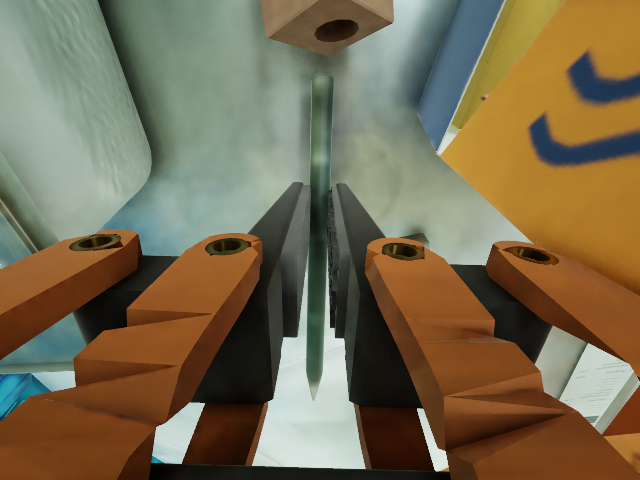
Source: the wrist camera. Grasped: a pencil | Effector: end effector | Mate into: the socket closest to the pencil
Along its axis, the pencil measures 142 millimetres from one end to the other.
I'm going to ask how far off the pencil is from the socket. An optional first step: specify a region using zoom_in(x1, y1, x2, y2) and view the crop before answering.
zoom_in(220, 0, 440, 220)
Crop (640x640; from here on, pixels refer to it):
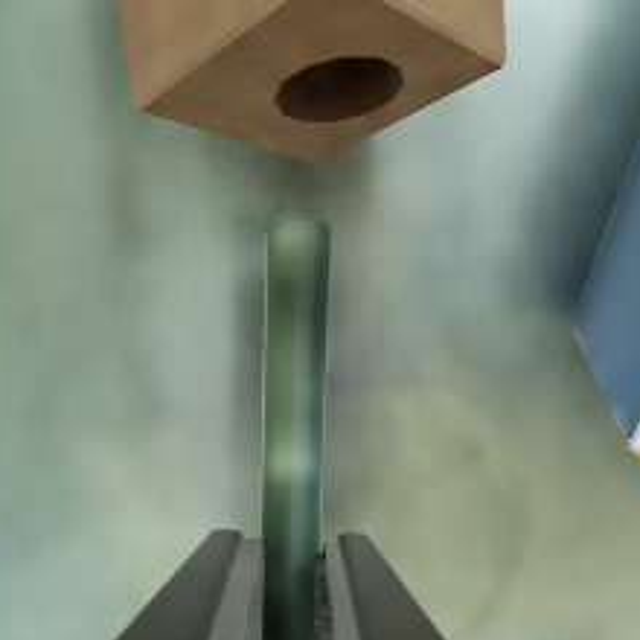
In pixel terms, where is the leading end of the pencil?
x=299, y=223
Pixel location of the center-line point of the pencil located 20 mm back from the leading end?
x=294, y=391
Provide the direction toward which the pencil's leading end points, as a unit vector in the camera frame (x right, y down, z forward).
[0.03, -0.97, -0.23]
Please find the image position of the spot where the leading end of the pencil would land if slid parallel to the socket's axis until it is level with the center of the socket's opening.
x=294, y=172
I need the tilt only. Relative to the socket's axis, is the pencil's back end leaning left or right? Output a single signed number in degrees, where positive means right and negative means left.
-8
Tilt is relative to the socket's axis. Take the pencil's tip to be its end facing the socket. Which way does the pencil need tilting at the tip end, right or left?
Left
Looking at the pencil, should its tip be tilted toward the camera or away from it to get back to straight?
toward
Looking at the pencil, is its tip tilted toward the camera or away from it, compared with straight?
away
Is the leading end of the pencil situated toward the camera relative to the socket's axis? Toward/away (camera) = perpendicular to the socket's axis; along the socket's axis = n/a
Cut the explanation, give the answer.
no
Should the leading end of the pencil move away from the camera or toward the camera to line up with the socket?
toward
